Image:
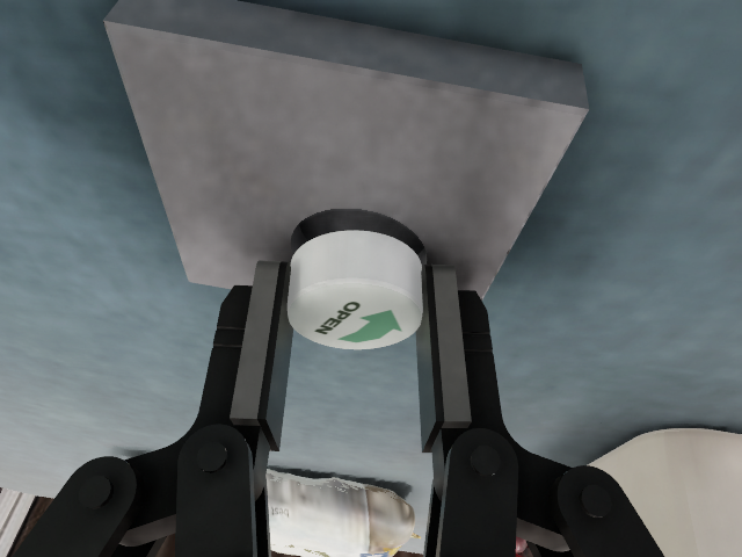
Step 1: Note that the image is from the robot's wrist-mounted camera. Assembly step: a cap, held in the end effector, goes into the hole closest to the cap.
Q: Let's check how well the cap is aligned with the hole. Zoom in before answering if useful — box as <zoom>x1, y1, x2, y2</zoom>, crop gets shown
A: <zoom>200, 140, 440, 380</zoom>
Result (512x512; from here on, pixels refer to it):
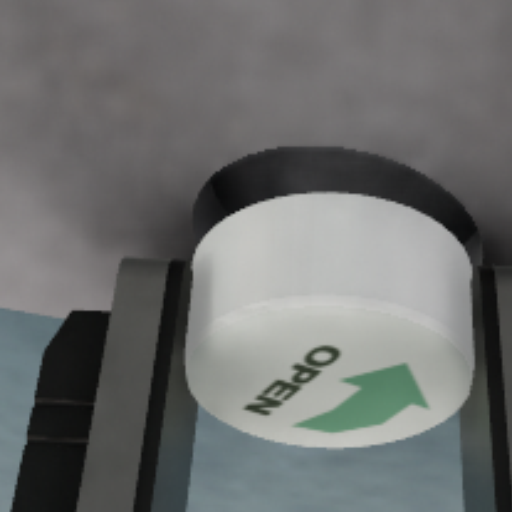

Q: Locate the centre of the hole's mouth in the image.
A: (336, 246)

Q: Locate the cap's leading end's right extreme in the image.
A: (469, 291)

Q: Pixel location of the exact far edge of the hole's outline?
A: (322, 323)

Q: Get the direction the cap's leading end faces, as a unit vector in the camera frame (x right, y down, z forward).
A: [0.01, -0.83, 0.55]

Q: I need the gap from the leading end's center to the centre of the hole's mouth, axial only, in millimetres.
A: 2

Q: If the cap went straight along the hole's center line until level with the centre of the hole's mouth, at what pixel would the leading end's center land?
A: (335, 265)

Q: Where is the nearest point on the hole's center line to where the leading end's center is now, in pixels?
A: (333, 261)

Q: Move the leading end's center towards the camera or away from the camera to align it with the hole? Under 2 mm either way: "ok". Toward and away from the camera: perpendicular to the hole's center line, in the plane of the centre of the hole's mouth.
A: towards

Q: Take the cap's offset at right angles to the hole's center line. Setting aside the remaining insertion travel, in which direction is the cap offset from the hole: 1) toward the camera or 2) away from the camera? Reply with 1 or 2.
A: 2

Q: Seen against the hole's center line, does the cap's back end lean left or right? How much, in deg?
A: 7° right

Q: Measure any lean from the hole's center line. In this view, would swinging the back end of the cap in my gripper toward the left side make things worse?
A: No
